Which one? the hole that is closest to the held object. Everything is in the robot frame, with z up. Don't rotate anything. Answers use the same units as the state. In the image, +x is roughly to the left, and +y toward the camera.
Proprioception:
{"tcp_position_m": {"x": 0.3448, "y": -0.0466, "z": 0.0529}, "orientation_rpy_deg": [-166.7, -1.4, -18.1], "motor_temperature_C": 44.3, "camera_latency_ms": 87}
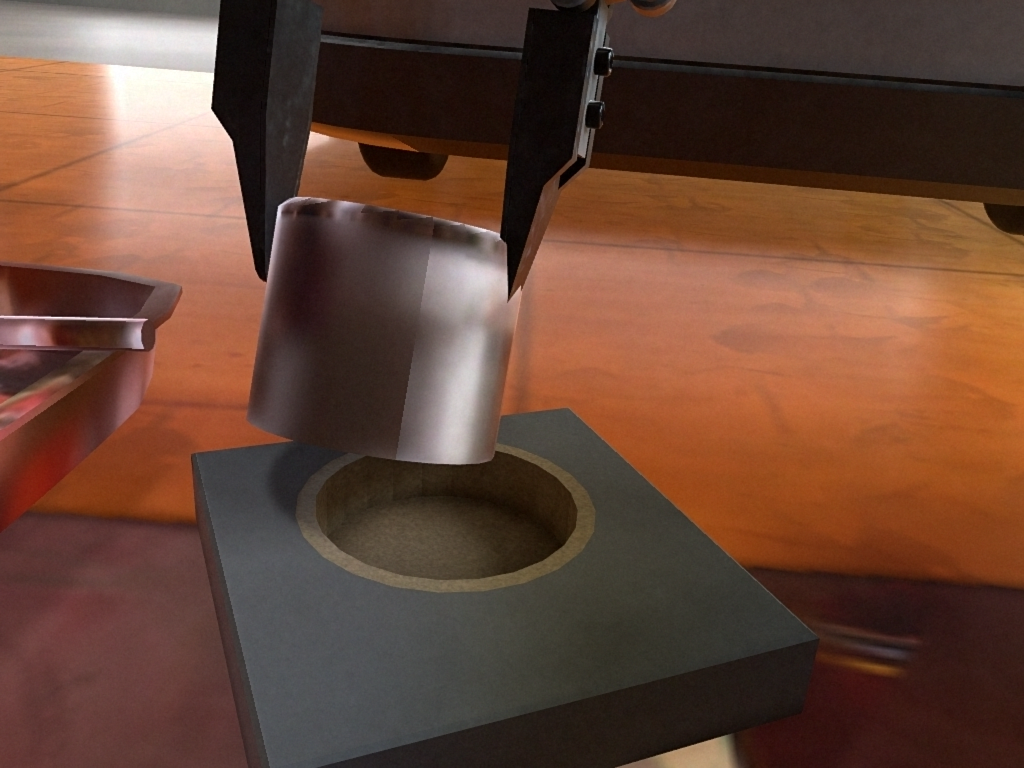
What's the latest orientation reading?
[-166.7, -1.4, -18.1]
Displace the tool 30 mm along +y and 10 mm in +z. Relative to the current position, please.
{"x": 0.0000, "y": 0.0300, "z": 0.0100}
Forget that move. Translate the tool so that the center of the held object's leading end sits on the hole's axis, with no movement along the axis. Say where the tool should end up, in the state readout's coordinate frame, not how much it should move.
{"x": 0.3281, "y": -0.0352, "z": 0.0529}
